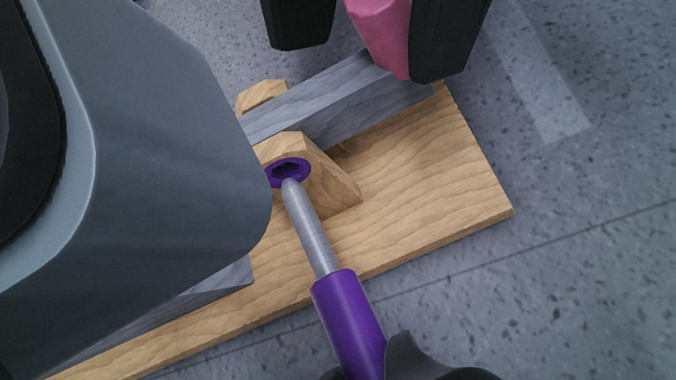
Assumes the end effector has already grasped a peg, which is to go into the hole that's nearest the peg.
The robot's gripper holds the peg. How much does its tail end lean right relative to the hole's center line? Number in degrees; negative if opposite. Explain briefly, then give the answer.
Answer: Leading end at [287, 180]
50 mm back along its center line: [351, 323]
If it were straight, that would be at [329, 326]
The difference has a component of 21.8 px right
At about 3.58 px/mm, that's 21.8 / 3.58 = 6.1 mm
Its tail end leans asin(6.1 / 50) = 7° that way, so its leading end points left
Answer: 7
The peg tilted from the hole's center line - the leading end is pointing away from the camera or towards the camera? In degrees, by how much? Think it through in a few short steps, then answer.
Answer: If it were straight, the peg would be seen about 57° from end-on
It's seen about 63° from end-on
Its tail end leans 63 - 57 = 6° away from the camera, so its leading end points towards the camera
Answer: 6° towards
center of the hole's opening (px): [286, 172]
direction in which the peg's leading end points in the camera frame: [-0.38, -0.81, 0.46]
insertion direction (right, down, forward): [-0.25, -0.80, 0.55]
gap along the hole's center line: 3.0 mm
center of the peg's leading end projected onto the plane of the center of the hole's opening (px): [285, 173]
